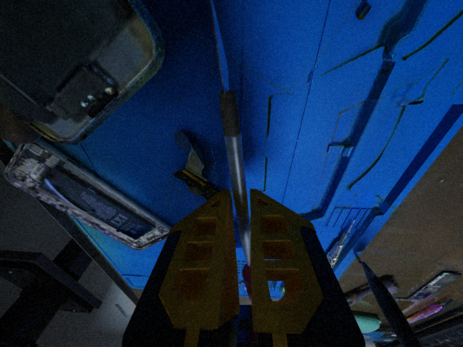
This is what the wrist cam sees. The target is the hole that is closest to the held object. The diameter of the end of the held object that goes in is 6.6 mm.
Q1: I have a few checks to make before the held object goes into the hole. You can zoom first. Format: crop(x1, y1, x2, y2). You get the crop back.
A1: crop(210, 210, 310, 310)
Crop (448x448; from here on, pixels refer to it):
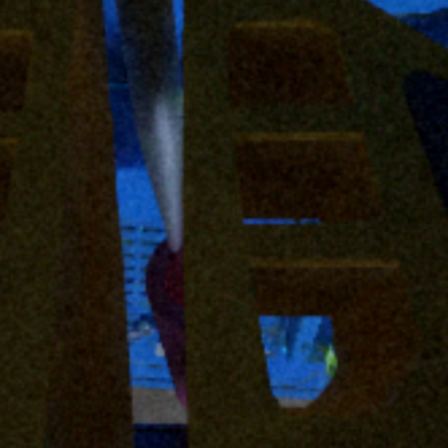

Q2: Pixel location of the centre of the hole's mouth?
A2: (192, 277)

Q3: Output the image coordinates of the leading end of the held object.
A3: (175, 247)

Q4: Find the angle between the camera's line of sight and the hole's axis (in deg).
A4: 24

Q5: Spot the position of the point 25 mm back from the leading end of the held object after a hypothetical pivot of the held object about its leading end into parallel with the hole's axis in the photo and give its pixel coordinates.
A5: (158, 172)

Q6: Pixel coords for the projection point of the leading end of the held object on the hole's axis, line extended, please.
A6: (191, 272)

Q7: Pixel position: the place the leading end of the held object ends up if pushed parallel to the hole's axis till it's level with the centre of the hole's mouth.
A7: (177, 252)

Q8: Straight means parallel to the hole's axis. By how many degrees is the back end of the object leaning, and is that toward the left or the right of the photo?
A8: 3°, toward the right.

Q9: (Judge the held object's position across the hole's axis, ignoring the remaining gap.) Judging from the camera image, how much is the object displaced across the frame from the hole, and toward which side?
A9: 1.7 mm toward the left

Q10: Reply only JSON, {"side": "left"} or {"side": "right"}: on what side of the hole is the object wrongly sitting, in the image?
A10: {"side": "left"}

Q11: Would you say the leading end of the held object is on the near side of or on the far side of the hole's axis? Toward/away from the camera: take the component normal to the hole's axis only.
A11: Far side

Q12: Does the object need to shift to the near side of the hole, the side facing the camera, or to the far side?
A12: near

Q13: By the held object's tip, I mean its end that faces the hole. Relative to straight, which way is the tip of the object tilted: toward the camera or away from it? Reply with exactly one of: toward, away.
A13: toward

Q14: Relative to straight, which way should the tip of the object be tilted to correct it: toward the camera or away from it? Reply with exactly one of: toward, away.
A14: away
